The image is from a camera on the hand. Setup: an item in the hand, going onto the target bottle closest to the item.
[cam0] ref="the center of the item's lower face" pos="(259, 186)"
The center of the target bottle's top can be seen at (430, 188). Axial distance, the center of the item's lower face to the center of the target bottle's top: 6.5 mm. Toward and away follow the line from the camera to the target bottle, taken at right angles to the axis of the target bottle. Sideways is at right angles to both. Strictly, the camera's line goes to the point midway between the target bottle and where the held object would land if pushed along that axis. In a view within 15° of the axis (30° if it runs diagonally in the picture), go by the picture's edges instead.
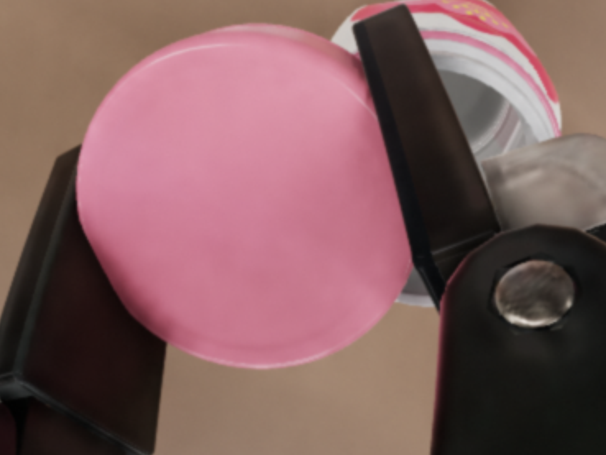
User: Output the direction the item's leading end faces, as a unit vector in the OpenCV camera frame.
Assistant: [0.20, -0.32, 0.93]

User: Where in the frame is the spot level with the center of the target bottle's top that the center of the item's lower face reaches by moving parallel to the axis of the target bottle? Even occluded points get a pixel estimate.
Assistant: (272, 174)

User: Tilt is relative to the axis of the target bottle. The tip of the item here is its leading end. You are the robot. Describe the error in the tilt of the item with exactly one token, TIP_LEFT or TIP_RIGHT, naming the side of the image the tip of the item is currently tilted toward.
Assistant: TIP_LEFT

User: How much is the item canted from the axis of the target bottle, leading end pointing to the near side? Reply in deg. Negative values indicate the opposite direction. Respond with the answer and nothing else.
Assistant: 1

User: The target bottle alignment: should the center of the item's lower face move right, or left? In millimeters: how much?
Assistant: 19.2 mm right

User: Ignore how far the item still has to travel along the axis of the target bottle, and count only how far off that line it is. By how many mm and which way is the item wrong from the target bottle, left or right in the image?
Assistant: 19.2 mm left
